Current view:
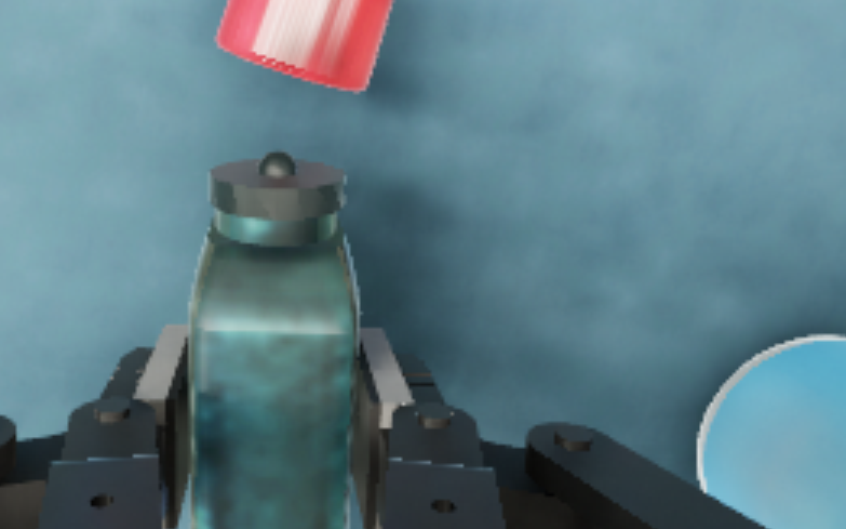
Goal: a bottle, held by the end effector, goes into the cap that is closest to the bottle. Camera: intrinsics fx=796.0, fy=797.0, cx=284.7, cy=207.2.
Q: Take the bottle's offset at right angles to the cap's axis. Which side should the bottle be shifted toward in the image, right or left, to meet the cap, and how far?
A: Left, 2.3 mm

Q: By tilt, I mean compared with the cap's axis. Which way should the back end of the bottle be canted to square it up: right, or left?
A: It should be canted left.

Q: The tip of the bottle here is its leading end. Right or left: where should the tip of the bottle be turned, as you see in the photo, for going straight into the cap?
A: right

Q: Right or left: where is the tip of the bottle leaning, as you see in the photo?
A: left
